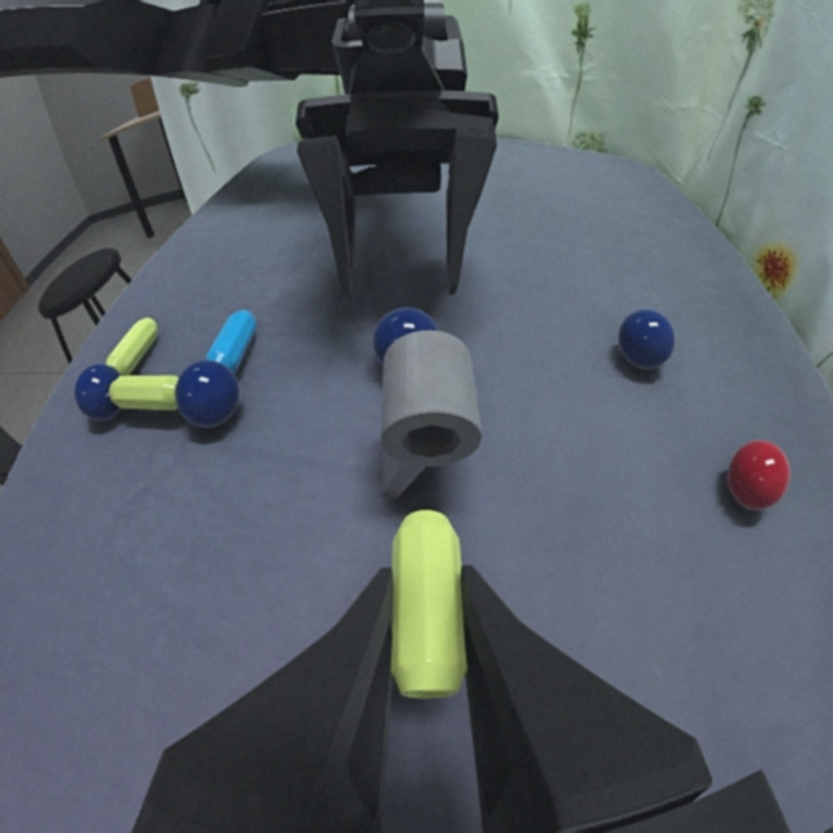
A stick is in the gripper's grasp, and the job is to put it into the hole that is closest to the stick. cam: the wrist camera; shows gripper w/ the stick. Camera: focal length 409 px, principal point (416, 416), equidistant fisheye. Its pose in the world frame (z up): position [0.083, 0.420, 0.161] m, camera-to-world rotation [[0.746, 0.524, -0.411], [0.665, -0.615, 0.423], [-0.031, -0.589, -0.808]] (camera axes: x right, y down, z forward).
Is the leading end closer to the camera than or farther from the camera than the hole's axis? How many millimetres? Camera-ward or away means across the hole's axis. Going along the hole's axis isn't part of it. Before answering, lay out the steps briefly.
Leading end at (425, 522), hole at (431, 442)
Gap along the axis ≈ 28.7 mm
Pushed straight in, it lands at (422, 442)
Its miss has a component of 0.3 px closer to the camera
Scale that way ≈ 1.6 px/mm
Offset = 0.3 / 1.6 = 0.2 mm
Answer: closer, 0.2 mm
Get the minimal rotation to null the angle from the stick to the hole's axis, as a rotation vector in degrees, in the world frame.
[9, 8, 0]
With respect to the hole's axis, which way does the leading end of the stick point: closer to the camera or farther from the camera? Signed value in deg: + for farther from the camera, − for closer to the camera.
12
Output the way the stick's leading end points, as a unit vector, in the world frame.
[-0.66, 0.72, -0.21]
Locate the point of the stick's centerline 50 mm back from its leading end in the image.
(429, 689)
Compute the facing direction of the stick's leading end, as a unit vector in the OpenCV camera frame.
[-0.01, -0.67, 0.74]
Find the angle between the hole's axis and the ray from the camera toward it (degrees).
58 degrees
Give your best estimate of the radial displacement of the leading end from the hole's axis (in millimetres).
3.0 mm
